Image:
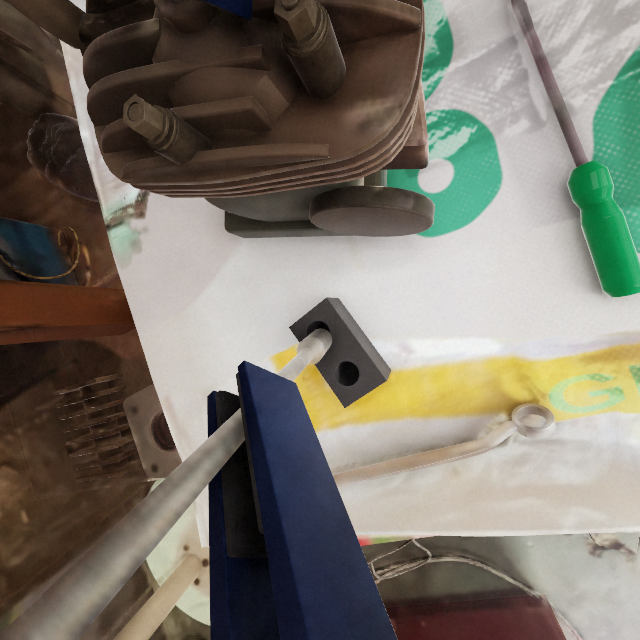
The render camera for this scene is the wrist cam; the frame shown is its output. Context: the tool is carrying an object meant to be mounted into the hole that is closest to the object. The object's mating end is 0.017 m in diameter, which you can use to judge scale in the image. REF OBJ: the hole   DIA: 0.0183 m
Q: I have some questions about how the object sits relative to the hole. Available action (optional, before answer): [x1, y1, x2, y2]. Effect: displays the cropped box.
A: [270, 300, 370, 400]
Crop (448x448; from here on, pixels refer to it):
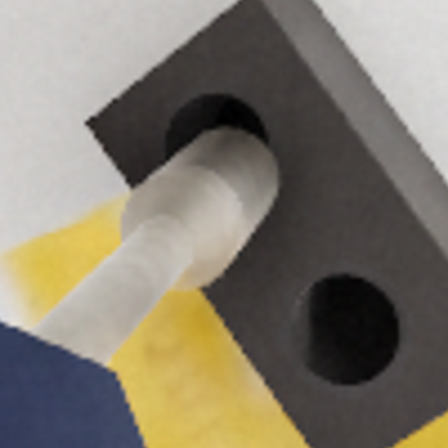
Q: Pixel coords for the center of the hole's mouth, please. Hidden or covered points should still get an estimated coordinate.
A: (215, 147)
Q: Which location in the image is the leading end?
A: (229, 176)
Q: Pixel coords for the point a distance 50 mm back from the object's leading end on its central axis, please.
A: (148, 262)
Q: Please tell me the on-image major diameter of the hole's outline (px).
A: 109 px
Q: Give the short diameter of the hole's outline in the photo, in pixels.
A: 103 px
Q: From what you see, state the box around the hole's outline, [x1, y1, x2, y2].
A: [164, 93, 268, 202]
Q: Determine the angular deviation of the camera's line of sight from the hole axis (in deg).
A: 19°
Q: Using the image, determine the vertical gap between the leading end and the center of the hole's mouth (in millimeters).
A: 3 mm
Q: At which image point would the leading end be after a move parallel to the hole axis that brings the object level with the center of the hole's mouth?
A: (234, 174)
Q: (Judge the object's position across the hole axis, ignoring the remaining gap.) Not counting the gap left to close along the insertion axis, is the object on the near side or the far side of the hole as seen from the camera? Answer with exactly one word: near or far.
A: near
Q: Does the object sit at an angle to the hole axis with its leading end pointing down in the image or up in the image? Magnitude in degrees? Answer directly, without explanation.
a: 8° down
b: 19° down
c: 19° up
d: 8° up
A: d
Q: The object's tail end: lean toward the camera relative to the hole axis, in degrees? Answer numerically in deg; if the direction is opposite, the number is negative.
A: 3
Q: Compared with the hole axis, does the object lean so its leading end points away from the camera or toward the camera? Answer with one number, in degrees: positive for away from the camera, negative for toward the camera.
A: 3
